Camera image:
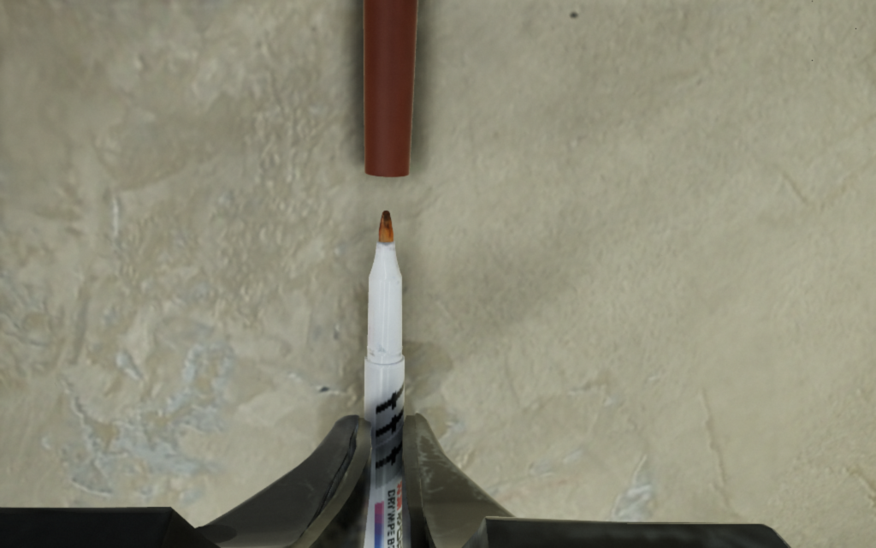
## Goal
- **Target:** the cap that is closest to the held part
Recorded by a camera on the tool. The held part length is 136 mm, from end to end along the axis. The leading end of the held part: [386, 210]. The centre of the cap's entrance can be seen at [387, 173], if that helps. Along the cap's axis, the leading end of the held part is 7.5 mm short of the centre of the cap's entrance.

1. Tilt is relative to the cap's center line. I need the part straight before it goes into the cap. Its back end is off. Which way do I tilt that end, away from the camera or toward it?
Away from the camera.
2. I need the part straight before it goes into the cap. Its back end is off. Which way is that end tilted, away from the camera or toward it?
Toward the camera.
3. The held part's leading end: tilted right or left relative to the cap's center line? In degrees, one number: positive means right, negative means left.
-1
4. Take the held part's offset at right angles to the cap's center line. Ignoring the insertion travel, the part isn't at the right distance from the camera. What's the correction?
Move it farther from the camera.
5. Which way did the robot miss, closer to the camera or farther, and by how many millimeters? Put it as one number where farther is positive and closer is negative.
-7.3 mm
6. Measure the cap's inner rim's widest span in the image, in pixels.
39
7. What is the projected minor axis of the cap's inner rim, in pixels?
6
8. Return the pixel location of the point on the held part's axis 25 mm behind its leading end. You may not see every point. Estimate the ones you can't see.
[385, 313]
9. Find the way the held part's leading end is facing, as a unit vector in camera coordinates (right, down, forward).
[0.03, -0.97, -0.22]
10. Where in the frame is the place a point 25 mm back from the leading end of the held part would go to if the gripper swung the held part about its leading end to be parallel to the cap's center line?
[383, 309]
